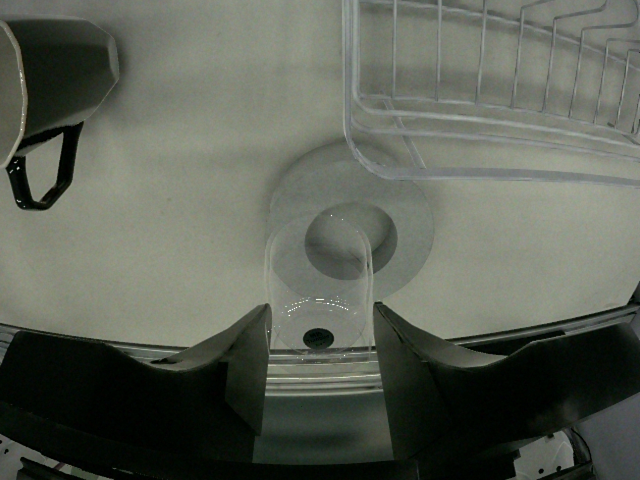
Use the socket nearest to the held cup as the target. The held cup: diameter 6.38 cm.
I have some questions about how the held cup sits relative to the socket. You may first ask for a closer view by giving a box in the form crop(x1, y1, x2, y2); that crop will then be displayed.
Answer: crop(140, 130, 410, 400)
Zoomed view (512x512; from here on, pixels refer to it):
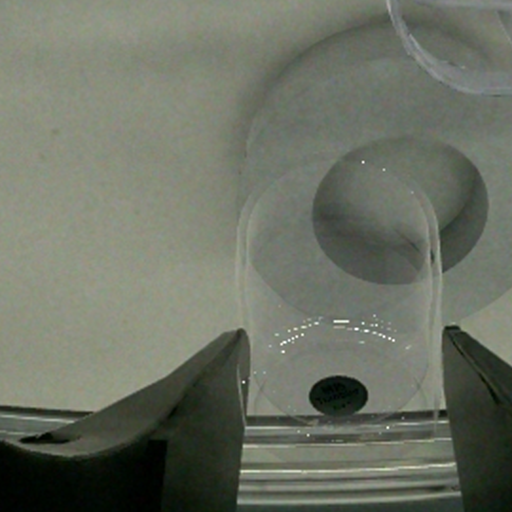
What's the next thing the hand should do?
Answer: Swing the held cup's tail end 4° away from the camera, pivoting on its leading end. Shift the held cup 22.3 mm right and 11.3 mm away from the camera. Then push it straight in.
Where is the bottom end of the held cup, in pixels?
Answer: (337,243)
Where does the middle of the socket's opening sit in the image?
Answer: (401,215)
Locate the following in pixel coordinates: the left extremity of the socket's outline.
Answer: (312,226)
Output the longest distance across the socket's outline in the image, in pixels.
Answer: 177 px
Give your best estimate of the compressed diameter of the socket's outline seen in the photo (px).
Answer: 148 px
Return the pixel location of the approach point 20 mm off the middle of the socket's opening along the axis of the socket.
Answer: (407,248)
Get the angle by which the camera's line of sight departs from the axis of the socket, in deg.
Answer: 34°
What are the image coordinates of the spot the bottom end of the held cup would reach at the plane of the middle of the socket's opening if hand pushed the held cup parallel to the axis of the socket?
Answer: (336,196)
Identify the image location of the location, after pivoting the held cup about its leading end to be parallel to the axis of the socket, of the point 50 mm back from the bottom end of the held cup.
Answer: (342,358)
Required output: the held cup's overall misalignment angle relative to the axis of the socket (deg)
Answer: 4°
